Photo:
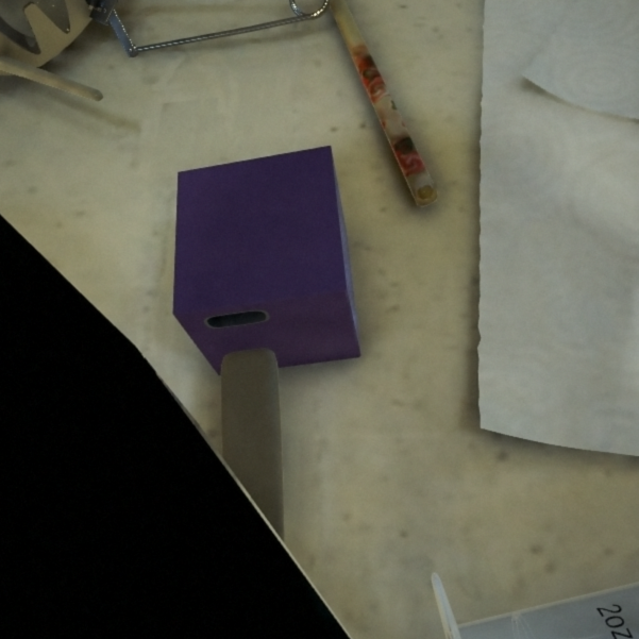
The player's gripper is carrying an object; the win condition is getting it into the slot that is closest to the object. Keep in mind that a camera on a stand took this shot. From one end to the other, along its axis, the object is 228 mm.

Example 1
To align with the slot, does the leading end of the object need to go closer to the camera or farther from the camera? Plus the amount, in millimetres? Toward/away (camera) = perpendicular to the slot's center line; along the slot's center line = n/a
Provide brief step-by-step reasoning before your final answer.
Leading end at (248, 351), slot at (236, 319)
Gap along the axis ≈ 10.0 mm
Pushed straight in, it lands at (248, 317)
Its miss has a component of 2.0 px closer to the camera
Scale that way ≈ 1.83 px/mm
Offset = 2.0 / 1.83 = 1.1 mm
So: 1.1 mm farther
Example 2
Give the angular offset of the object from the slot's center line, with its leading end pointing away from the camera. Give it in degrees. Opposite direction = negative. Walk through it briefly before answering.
If it were straight, the object would be seen about 64° from end-on
It's seen about 67° from end-on
Its back end leans 67 - 64 = 3° farther from the camera, so its leading end points closer to the camera
So: -3
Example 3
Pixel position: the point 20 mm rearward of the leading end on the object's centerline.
(251, 425)
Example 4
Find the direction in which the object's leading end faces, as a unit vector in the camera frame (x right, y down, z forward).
[-0.06, -0.91, 0.41]
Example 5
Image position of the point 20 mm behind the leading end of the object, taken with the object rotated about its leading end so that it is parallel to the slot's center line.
(250, 424)
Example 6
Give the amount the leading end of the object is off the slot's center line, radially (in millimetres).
3.2
